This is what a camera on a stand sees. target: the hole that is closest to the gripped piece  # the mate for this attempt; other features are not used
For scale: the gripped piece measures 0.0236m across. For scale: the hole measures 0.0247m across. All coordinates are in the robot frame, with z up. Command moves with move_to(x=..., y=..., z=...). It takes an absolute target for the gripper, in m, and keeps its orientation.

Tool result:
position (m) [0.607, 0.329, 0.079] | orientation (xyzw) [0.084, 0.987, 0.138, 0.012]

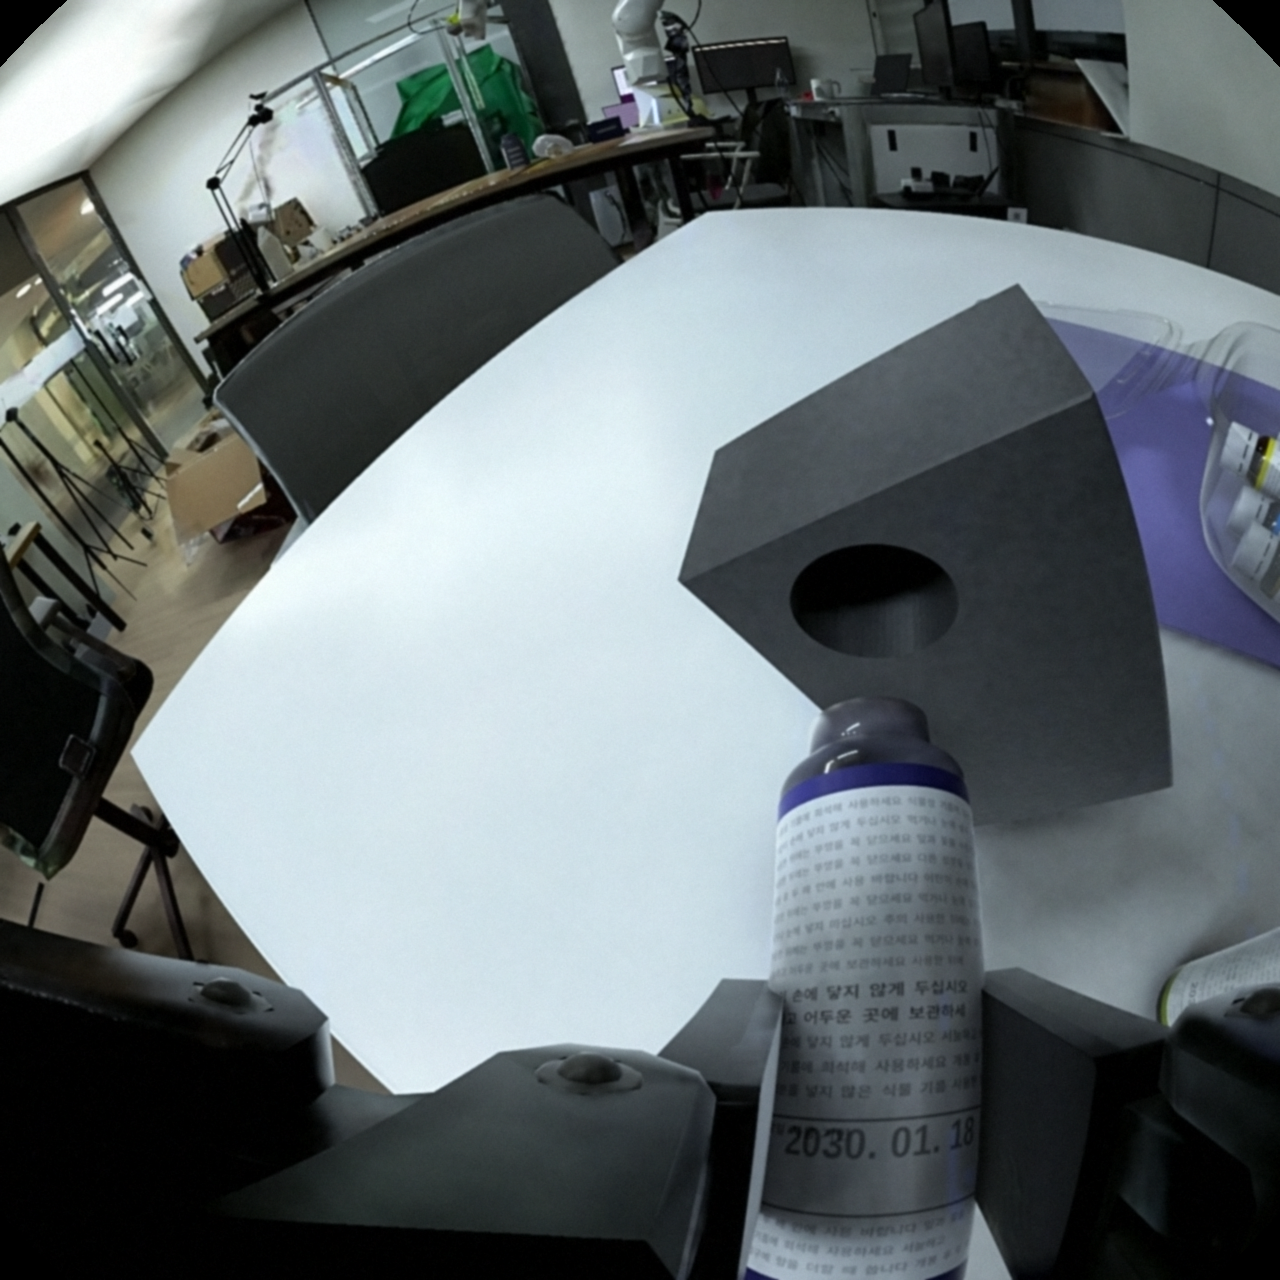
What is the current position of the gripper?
[0.607, 0.329, 0.079]
